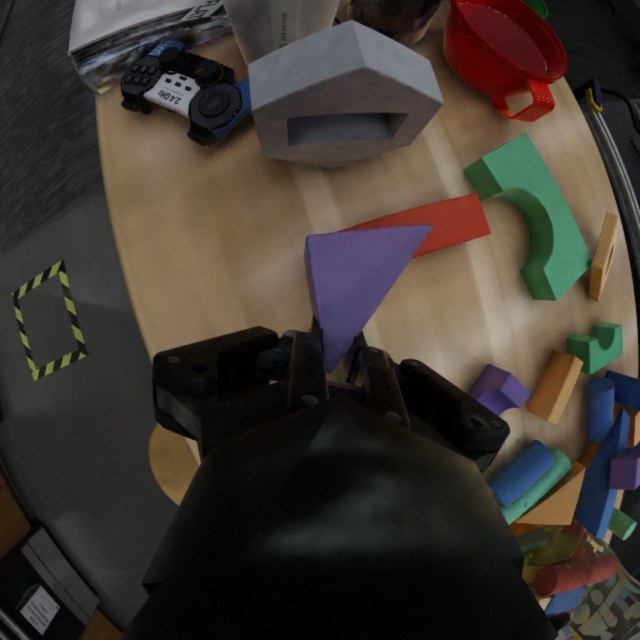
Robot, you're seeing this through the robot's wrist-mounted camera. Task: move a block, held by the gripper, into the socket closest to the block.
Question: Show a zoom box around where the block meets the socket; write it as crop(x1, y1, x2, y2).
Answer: crop(150, 50, 510, 410)
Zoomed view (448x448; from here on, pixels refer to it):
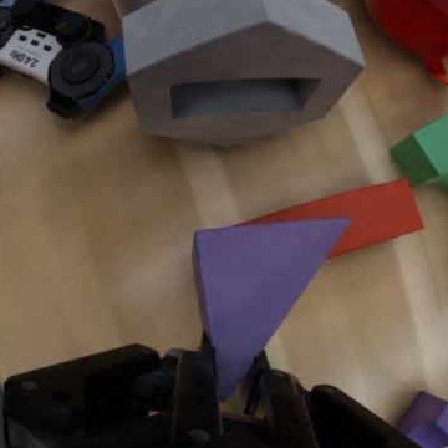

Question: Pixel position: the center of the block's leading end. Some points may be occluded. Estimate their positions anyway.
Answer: (267,234)

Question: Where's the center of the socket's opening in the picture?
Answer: (243,97)

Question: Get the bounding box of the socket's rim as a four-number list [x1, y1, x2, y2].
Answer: [170, 78, 323, 119]

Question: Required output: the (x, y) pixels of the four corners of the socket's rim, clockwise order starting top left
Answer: (170,84), (323,78), (301,110), (172,119)

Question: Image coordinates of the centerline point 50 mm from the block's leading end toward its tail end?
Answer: (286,335)

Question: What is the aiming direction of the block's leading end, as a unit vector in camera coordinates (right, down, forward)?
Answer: [-0.16, -0.99, 0.06]

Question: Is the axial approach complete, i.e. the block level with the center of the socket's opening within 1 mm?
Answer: No

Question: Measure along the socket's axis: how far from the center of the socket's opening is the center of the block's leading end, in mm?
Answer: 76.1 mm

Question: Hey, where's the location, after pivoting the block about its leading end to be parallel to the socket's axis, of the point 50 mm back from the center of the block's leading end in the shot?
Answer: (281,335)

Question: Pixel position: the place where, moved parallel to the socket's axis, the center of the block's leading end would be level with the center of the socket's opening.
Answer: (243,97)

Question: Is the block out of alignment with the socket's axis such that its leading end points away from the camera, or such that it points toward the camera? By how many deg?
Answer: Away, 8.9°

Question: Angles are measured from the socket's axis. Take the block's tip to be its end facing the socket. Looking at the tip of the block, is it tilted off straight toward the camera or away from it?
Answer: Away

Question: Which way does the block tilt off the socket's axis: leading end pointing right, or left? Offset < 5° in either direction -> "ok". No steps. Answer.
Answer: ok

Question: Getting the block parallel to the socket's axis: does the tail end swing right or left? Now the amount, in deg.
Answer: Left, 2.6°

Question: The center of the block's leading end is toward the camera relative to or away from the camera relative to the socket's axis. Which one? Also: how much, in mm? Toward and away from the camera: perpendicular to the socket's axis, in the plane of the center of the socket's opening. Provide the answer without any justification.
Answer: 0.0 mm

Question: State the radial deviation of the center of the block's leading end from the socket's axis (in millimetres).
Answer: 0.1 mm
